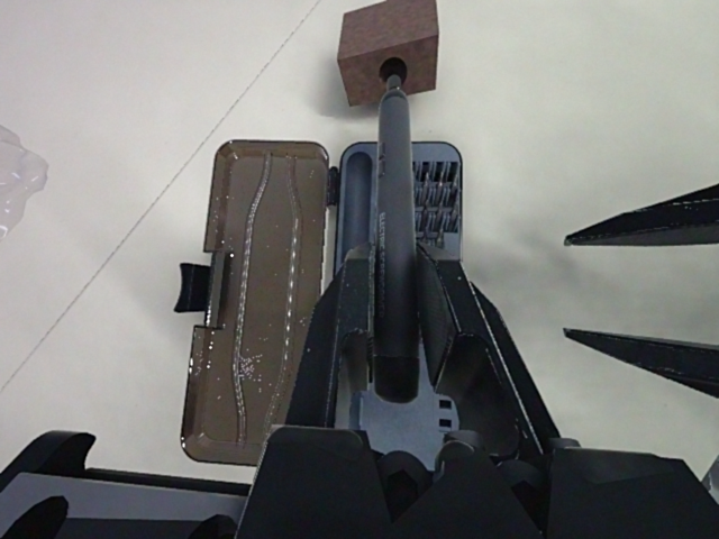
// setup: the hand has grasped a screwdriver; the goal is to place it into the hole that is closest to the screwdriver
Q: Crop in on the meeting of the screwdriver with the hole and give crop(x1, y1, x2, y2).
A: crop(250, 0, 470, 220)
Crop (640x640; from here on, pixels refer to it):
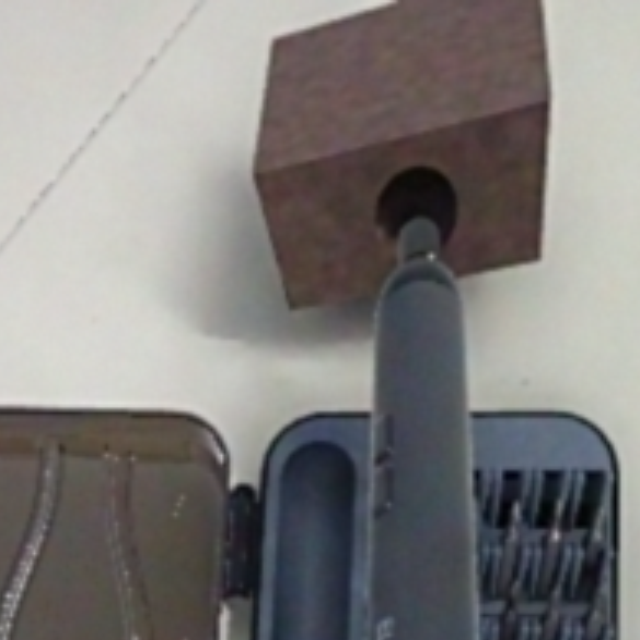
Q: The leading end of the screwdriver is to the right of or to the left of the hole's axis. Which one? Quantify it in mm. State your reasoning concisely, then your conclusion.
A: Leading end at x=418, y=238, hole at x=415, y=216
Gap along the axis ≈ 17.8 mm
Pushed straight in, it lands at x=419, y=179
Its miss has a component of 3.1 px to the right
Scale that way ≈ 4.95 px/mm
Offset = 3.1 / 4.95 = 0.6 mm
Answer: Right, 0.6 mm
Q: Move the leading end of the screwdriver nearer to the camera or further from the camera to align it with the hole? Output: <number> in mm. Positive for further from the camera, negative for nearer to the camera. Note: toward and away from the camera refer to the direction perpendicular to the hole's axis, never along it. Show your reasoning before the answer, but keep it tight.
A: Leading end at x=418, y=238, hole at x=415, y=216
Gap along the axis ≈ 17.8 mm
Pushed straight in, it lands at x=419, y=179
Its miss has a component of 36.6 px nearer to the camera
Scale that way ≈ 5.59 px/mm
Offset = 36.6 / 5.59 = 6.5 mm
Answer: 6.5
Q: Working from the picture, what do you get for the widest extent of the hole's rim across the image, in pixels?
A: 97 px
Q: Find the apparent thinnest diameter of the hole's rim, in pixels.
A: 82 px
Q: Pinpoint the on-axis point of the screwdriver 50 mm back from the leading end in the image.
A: x=420, y=434
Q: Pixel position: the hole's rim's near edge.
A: x=416, y=166
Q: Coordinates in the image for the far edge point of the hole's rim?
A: x=415, y=261
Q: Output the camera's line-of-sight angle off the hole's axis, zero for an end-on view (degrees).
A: 30°
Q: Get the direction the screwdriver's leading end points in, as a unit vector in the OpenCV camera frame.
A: [0.05, -0.94, 0.35]
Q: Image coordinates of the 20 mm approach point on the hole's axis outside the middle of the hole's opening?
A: x=414, y=281
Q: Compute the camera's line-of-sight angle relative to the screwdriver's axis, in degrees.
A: 31°
